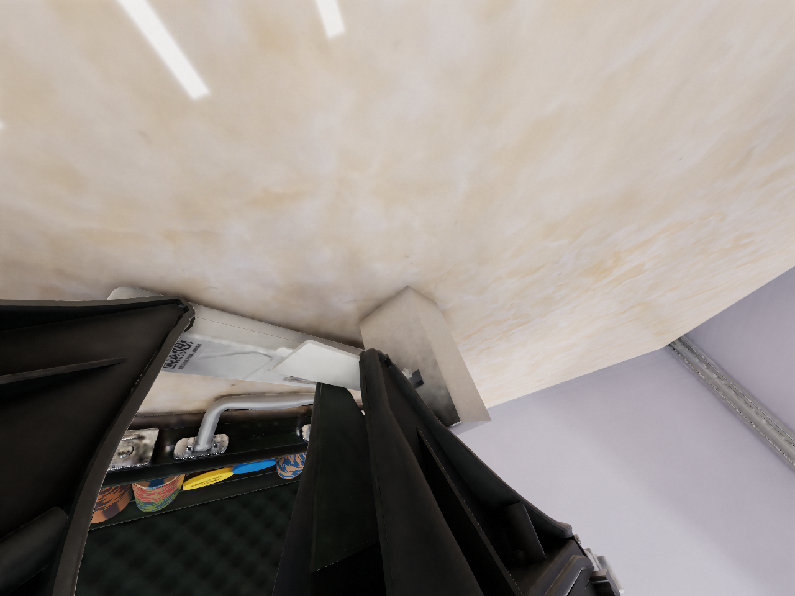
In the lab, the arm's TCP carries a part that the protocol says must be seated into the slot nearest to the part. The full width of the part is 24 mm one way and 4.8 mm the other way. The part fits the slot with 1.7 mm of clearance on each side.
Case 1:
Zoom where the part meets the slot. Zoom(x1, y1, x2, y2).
zoom(270, 280, 500, 510)
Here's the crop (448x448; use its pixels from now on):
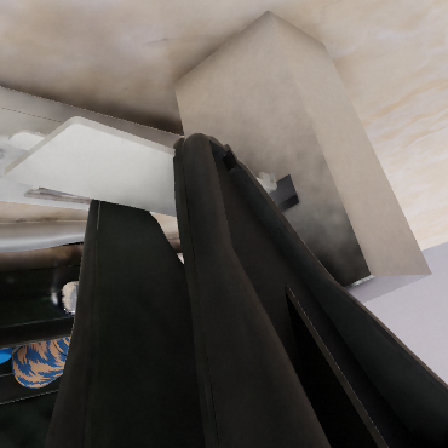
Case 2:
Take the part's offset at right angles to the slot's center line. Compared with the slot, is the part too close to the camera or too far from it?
Too far
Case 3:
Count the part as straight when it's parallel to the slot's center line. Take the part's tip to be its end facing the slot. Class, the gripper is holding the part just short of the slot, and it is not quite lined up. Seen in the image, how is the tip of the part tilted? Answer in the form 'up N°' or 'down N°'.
down 5°
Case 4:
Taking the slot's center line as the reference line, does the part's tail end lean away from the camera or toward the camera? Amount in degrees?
Away, 1°
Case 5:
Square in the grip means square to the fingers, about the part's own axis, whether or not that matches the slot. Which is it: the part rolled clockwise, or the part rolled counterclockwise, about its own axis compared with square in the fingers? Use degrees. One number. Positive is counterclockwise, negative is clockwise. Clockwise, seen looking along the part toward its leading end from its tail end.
-1
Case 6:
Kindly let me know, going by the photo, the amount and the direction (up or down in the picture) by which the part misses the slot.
Up, 2.0 mm
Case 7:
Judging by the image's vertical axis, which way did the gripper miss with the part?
Up
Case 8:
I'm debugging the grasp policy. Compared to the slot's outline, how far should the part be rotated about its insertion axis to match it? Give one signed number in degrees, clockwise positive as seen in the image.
-2°
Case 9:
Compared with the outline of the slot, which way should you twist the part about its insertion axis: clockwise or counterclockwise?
Twist it counterclockwise.
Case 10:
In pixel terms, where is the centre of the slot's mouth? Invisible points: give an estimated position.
(256, 209)
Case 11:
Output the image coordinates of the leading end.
(242, 200)
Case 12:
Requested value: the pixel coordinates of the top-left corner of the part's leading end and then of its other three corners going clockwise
(209, 208), (274, 173), (278, 190), (212, 225)
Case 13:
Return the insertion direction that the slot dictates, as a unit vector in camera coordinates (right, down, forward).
[0.63, 0.33, 0.70]
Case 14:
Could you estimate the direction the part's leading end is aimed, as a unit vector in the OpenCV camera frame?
[0.63, 0.41, 0.66]
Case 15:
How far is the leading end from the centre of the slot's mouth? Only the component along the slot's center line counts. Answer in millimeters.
4.0 mm
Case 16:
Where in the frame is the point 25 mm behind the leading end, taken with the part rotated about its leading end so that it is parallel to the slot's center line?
(174, 190)
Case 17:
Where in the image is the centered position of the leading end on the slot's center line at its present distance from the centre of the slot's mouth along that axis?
(247, 208)
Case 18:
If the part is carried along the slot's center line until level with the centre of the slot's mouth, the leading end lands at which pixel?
(251, 201)
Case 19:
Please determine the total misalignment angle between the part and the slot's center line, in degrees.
5°
